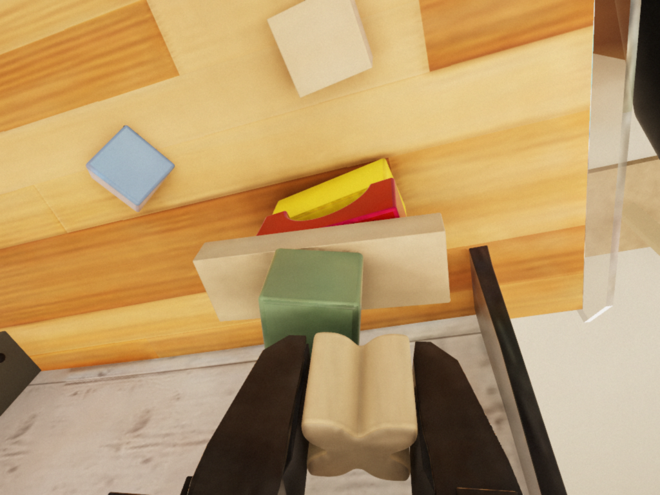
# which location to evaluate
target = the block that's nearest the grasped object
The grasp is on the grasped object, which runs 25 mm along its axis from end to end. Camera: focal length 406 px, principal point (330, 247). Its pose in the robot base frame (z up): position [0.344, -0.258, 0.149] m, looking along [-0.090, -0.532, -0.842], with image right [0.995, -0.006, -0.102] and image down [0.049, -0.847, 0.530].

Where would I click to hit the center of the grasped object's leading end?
(360, 361)

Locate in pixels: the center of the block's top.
(309, 341)

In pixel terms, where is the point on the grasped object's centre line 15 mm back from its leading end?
(359, 412)

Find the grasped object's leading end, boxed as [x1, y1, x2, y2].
[313, 328, 410, 390]

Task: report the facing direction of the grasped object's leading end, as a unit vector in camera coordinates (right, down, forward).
[0.08, -0.60, 0.79]

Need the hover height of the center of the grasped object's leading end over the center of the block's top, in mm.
8.9

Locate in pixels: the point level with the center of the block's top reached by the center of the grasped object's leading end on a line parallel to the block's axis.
(361, 337)

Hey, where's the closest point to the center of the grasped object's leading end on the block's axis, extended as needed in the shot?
(305, 364)

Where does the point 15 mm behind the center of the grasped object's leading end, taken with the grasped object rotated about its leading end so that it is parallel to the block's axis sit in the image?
(358, 409)

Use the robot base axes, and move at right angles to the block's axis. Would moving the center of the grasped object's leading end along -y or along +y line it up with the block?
-y

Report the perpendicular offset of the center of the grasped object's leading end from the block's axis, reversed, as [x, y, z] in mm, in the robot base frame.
[-15.3, -2.8, 0.0]

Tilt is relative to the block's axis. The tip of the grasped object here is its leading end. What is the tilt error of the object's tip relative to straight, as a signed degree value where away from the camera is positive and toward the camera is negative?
-5°

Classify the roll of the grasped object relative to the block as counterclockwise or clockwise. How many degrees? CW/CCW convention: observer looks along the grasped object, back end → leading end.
1° counterclockwise

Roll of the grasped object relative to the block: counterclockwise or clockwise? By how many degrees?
1° counterclockwise

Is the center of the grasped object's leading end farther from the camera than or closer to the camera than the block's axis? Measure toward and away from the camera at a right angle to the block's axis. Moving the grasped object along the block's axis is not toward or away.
closer

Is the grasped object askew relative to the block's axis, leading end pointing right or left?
left

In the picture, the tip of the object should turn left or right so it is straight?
right

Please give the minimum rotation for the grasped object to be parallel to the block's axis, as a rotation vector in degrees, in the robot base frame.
[-5, -1, 0]
